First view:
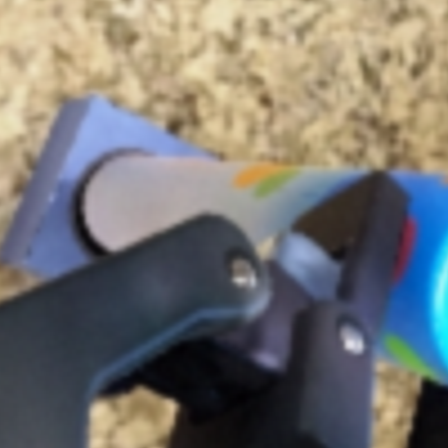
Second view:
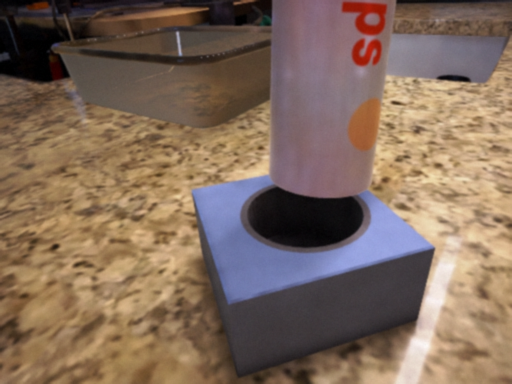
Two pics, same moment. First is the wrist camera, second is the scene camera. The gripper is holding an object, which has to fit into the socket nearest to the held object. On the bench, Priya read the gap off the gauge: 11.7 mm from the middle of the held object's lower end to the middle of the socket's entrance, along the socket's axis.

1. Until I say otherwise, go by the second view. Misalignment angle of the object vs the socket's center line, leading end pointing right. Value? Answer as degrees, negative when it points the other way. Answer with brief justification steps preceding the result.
Leading end at [319, 179]
30 mm back along its center line: [327, 89]
If it were straight, that would be at [322, 92]
The difference has a component of 5.4 px right
At about 3.33 px/mm, that's 5.4 / 3.33 = 1.6 mm
Its tail end leans asin(1.6 / 30) = 3° that way, so its leading end points left
Final answer: -3
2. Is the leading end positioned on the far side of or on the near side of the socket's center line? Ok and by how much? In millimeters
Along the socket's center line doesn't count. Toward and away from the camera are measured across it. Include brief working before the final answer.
The second view: leading end at [319, 179], socket at [304, 211]
The first view: leading end at [132, 204], socket at [130, 211]
Let g be the gap along the axis, d the offset away from the second view's camera, and s the offset to the right in the second view
s ≈ 4.8 mm
In the second view it looks 10.7 mm out along the axis: 0.83 g + 0.56 d - 0.01 s = 10.7
In the first view it looks 0.5 mm out along the axis: 0.4 g - 0.69 d - 0.6 s = 0.5
Solving: g = 11.7 mm, d = 1.9 mm
Final answer: Far side, 1.9 mm
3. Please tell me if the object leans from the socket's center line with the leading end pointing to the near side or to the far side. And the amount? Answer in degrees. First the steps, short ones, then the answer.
If it were straight, the object would be seen about 61° from end-on
It's seen about 70° from end-on
Its tail end leans 70 - 61 = 9° to the far side, so its leading end points to the near side
Final answer: Near side, 9°
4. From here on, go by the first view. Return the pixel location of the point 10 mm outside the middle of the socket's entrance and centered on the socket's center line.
[142, 211]
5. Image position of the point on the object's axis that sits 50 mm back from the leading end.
[175, 214]
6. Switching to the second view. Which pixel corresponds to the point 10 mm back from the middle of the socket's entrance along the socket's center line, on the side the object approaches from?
[304, 186]
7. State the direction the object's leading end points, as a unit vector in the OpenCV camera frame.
[-0.02, 0.92, 0.38]
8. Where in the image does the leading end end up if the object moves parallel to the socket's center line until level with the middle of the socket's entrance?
[317, 208]
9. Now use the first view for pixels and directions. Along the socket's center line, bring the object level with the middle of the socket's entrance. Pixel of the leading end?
[118, 205]
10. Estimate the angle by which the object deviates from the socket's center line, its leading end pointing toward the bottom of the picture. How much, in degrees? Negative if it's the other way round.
-3
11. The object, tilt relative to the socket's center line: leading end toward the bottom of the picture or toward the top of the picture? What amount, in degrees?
Up, 3°
